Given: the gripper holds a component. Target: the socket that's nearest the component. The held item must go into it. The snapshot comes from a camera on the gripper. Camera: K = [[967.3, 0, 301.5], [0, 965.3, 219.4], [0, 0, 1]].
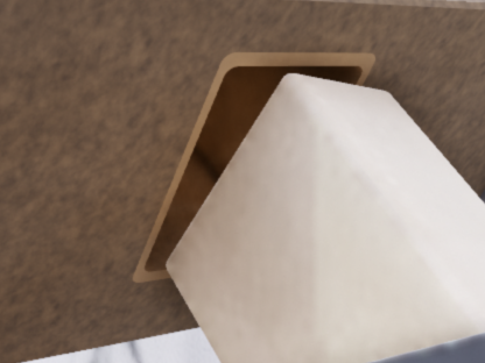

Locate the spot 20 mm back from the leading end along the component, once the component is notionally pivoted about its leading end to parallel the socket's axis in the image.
(382, 331)

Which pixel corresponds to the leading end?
(273, 177)

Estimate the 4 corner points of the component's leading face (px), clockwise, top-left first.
(284, 66), (389, 87), (264, 265), (159, 264)

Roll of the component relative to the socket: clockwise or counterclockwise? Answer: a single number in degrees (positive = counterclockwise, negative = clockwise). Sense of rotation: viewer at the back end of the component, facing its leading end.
-10.1

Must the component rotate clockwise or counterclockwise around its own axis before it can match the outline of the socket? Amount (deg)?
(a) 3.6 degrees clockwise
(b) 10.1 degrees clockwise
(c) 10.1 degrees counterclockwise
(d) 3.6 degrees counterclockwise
c

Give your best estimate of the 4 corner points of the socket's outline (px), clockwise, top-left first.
(228, 66), (365, 65), (267, 254), (141, 273)

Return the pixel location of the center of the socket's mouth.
(250, 172)

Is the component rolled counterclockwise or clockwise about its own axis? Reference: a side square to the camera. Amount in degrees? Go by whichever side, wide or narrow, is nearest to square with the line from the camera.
counterclockwise, 33.9 degrees

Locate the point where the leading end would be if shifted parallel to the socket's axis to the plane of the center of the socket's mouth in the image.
(262, 161)

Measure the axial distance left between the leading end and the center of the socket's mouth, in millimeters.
2 mm

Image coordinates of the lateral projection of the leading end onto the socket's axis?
(261, 188)

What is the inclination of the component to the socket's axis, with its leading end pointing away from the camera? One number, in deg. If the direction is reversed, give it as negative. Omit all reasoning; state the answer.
+0.8

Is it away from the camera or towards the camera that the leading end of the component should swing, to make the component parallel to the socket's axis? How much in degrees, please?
towards, 0.8 degrees
